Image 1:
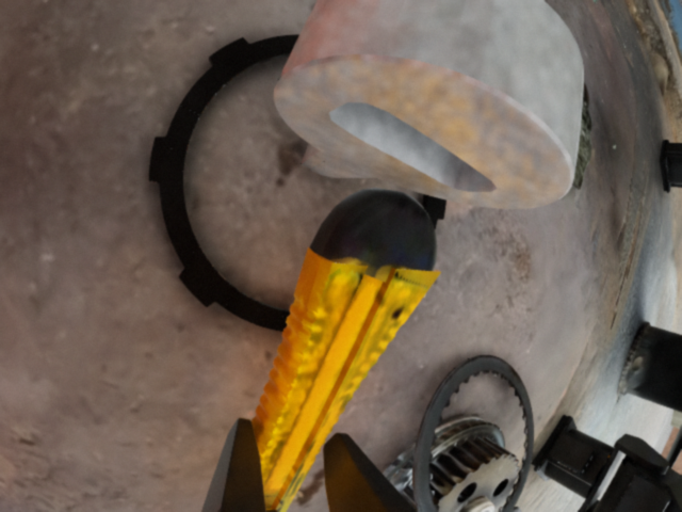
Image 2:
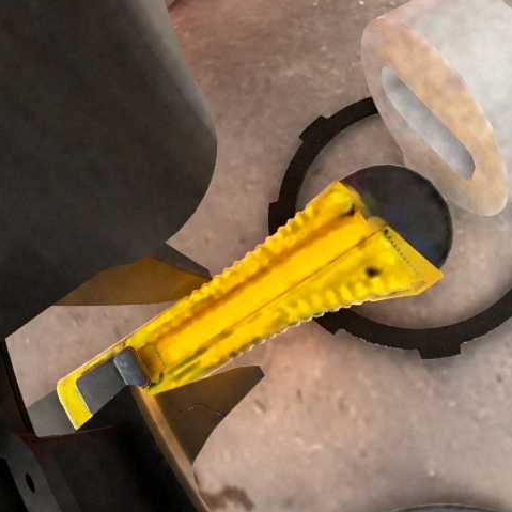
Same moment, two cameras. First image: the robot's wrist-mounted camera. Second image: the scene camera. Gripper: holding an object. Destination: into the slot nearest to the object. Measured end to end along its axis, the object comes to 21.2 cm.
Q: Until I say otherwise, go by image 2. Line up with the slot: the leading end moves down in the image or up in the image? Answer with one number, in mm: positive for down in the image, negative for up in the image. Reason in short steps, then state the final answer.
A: Leading end at (439, 193), slot at (424, 123)
Gap along the axis ≈ 4.5 mm
Pushed straight in, it lands at (450, 186)
Its miss has a component of 65.4 px down in the image
Scale that way ≈ 3.21 px/mm
Offset = 65.4 / 3.21 = 20.4 mm
Answer: -20.4
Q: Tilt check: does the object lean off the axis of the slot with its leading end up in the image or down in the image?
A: down
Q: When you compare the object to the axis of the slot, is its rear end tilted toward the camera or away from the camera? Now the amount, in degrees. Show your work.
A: If it were straight, the object would be seen about 72° from end-on
It's seen about 77° from end-on
Its rear end leans 77 - 72 = 5° away from the camera, so its leading end points toward the camera
Answer: away, 5 degrees
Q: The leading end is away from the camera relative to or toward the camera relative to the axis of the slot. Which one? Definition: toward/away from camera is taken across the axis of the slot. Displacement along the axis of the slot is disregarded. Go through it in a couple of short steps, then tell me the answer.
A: Image 2: leading end at (439, 193), slot at (424, 123)
Image 1: leading end at (406, 196), slot at (418, 153)
Let g be the gap along the axis, d the offset away from image 2's camera, and s the offset downward in image 2
s ≈ 20.4 mm
In image 2 it looks 8.6 mm out along the axis: 0.93 g + 0.37 d - 0.03 s = 8.6
In image 1 it looks 0.4 mm across the axis (right is positive): -0.82 d + 0.57 s = 0.4
Solving: g = 4.5 mm, d = 13.7 mm
Answer: away
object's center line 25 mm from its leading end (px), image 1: (371, 275)
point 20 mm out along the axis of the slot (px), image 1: (392, 238)
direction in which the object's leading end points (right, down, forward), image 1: [0.41, -0.91, -0.02]
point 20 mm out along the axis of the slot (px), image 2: (370, 160)
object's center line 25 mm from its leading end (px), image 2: (375, 237)
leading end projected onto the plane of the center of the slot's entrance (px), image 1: (411, 182)
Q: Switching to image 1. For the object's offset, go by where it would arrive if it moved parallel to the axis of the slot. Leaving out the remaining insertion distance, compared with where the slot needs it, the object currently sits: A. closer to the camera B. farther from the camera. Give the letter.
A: B
